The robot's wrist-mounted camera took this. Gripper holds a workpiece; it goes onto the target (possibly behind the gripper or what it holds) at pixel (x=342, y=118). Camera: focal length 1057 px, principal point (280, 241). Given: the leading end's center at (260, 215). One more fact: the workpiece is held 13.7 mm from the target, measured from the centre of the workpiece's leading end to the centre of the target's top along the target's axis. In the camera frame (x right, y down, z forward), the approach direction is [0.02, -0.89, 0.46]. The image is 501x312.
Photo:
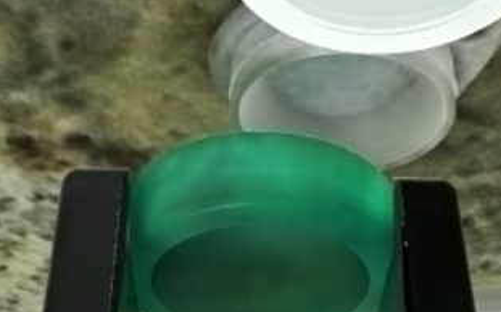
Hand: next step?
Swing the workpiece's back end 6° away from the viewer, pivoting on its leading end. Shift the workpiece 9.2 mm to the right and 0.8 mm away from the viewer. Then push it straight on.
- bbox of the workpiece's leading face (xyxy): [122, 129, 398, 285]
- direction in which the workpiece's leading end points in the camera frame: [-0.01, -0.84, 0.55]
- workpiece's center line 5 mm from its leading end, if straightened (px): (259, 255)
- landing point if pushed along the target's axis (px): (264, 113)
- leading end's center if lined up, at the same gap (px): (343, 220)
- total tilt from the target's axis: 6°
